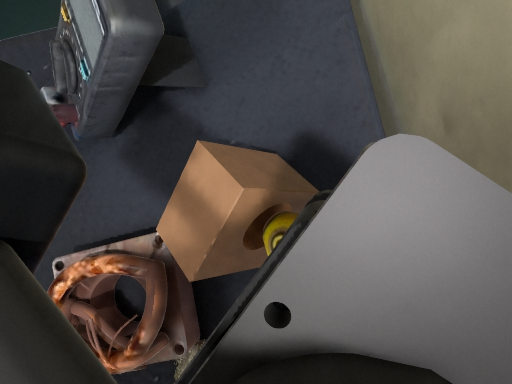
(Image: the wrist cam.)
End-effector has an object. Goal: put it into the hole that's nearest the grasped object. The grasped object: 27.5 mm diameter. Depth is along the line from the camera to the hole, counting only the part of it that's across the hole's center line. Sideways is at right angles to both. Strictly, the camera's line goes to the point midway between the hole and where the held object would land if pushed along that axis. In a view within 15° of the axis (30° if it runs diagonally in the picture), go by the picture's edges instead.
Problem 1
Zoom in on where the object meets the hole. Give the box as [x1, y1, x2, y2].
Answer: [210, 160, 320, 270]
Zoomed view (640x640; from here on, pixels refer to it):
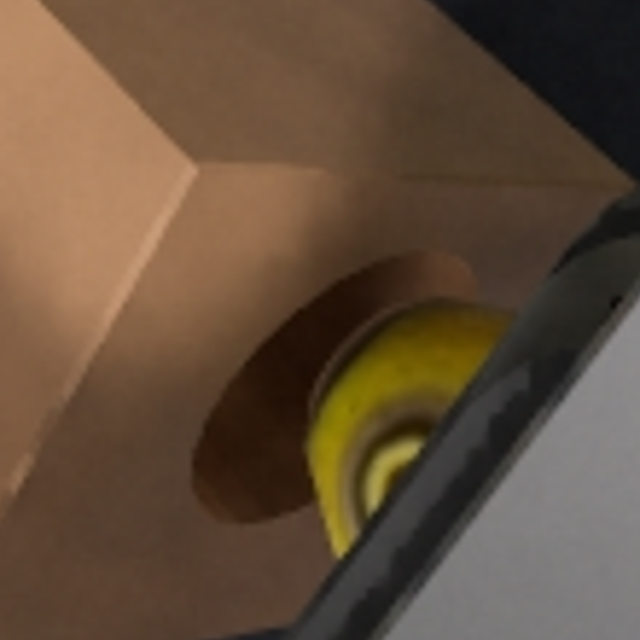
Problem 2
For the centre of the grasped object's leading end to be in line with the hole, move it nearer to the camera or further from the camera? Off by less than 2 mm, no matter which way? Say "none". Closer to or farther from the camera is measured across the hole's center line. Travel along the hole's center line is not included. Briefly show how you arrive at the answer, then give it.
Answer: Leading end at (362, 359), hole at (339, 391)
Gap along the axis ≈ 3.0 mm
Pushed straight in, it lands at (340, 336)
Its miss has a component of 39.2 px nearer to the camera
Scale that way ≈ 5.47 px/mm
Offset = 39.2 / 5.47 = 7.2 mm
Answer: further
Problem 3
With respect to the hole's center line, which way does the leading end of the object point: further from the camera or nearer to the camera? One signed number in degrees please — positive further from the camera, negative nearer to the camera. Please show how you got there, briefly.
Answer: If it were straight, the object would be seen about 63° from end-on
It's seen about 70° from end-on
Its rear end leans 70 - 63 = 7° further from the camera, so its leading end points nearer to the camera
Answer: -7
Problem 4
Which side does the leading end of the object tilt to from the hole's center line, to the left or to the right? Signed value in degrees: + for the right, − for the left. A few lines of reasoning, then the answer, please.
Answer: Leading end at (362, 359)
10 mm back along its center line: (448, 439)
If it were straight, that would be at (439, 440)
The difference has a component of 8.0 px to the right
At about 12.48 px/mm, that's 8.0 / 12.48 = 0.6 mm
Its rear end leans asin(0.6 / 10) = 3° that way, so its leading end points to the left
Answer: -3
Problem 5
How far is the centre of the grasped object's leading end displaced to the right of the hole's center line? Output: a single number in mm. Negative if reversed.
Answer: 3.3
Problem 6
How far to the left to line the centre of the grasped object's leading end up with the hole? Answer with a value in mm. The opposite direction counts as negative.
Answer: 3.3
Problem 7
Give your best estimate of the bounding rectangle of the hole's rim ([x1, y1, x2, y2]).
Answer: [190, 251, 478, 524]
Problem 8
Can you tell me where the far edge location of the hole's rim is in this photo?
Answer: (392, 446)
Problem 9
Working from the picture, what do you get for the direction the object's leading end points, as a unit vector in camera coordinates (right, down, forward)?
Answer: [-0.67, -0.60, 0.43]
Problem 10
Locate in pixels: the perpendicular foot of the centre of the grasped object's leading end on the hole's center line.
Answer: (360, 414)
